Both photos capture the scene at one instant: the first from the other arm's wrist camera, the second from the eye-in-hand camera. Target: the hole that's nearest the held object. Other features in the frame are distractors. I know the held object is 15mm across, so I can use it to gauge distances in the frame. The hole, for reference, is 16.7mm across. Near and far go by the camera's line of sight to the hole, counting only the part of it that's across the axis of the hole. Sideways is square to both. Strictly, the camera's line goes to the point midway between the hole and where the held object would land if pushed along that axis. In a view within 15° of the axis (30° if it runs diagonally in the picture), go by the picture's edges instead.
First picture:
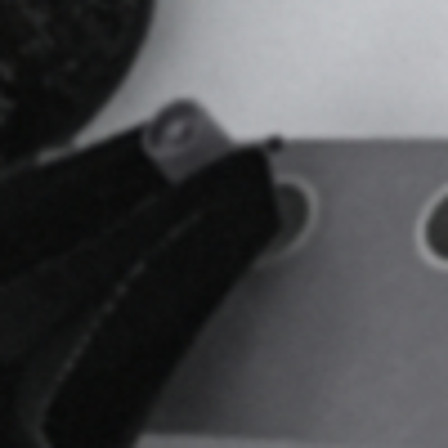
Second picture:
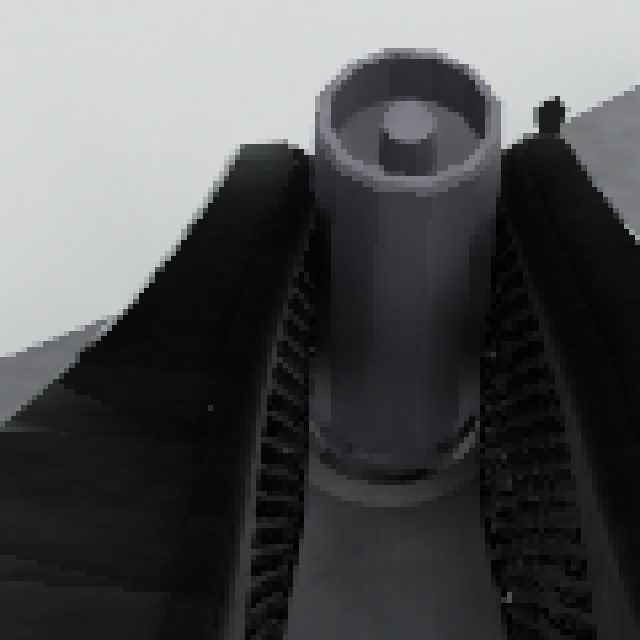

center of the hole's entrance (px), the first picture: (271, 220)
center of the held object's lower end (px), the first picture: (253, 219)
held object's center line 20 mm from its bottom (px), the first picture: (210, 170)
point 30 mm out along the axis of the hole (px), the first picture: (203, 149)
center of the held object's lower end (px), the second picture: (393, 394)
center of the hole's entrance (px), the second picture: (388, 398)
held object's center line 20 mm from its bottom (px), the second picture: (401, 257)
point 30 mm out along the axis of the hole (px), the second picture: (393, 198)
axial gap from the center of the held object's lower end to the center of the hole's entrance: 5.0 mm
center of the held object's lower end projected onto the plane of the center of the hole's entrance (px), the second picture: (392, 422)
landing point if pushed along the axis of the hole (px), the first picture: (264, 230)
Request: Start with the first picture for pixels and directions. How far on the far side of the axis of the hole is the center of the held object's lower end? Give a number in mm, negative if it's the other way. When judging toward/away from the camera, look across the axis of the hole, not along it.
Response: -0.6
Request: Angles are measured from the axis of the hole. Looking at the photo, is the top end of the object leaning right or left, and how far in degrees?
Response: Right, 2°
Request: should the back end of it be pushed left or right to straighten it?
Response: left
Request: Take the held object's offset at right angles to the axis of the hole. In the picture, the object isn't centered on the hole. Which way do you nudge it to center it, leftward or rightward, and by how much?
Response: Rightward, 2.3 mm
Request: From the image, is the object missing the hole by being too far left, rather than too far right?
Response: Yes
